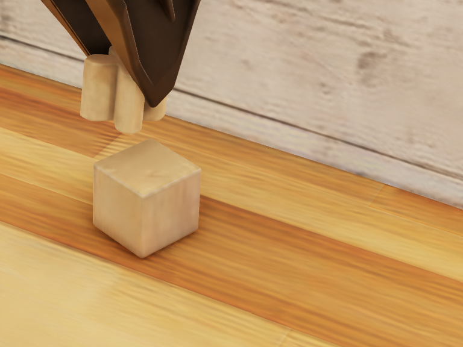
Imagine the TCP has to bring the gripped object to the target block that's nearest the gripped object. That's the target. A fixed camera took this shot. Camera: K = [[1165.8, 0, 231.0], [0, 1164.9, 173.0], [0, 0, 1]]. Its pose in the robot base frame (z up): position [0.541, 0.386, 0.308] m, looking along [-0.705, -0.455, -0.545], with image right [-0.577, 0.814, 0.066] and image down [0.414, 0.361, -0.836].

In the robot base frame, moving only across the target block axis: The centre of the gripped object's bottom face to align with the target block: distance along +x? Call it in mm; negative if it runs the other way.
6.0
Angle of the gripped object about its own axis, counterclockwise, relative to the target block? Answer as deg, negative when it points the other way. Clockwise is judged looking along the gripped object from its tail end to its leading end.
15.7
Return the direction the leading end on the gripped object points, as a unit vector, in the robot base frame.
[0.11, 0.00, -0.99]
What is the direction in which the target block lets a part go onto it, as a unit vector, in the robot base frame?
[0.00, 0.00, -1.00]
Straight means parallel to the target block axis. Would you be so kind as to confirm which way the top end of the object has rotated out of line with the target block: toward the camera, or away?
Away
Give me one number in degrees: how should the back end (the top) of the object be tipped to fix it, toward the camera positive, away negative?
+5.1°
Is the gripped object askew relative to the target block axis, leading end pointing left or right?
Left
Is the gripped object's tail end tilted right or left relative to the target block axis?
Right
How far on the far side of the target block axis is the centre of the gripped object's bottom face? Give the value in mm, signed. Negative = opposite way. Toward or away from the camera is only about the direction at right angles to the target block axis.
15.7
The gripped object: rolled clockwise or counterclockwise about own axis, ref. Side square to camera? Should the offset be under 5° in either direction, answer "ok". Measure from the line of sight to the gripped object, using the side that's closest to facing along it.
Clockwise
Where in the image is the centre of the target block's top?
(147, 164)
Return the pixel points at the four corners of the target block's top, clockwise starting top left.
(91, 161), (151, 135), (203, 167), (143, 195)
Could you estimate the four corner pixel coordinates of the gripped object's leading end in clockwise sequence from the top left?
(76, 116), (113, 96), (167, 116), (132, 137)
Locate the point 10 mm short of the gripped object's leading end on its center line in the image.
(124, 93)
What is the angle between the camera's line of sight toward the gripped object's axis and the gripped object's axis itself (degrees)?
64.6
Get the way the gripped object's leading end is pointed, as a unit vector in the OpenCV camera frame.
[-0.13, 0.88, 0.46]
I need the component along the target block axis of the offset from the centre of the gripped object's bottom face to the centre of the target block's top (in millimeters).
11.8
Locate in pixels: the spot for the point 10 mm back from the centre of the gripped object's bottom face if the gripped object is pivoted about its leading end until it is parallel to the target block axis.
(123, 94)
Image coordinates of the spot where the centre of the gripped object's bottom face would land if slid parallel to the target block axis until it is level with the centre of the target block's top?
(122, 142)
